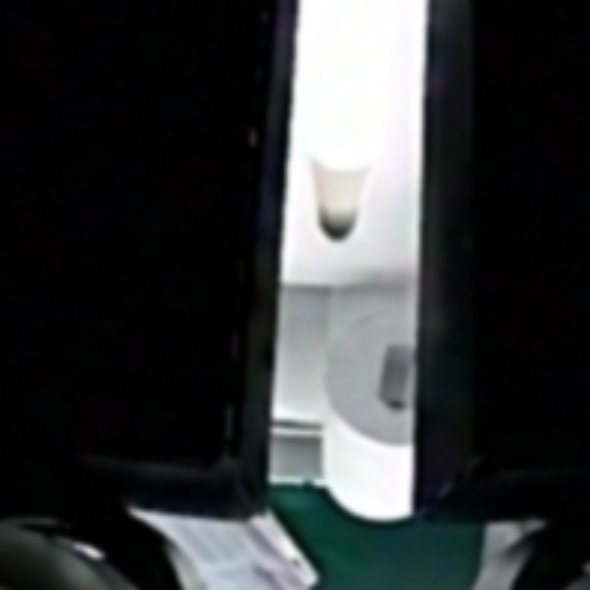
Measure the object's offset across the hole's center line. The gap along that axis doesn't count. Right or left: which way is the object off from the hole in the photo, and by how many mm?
Left, 9.4 mm

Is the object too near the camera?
No

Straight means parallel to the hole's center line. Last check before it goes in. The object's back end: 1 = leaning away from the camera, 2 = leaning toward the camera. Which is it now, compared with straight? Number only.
1
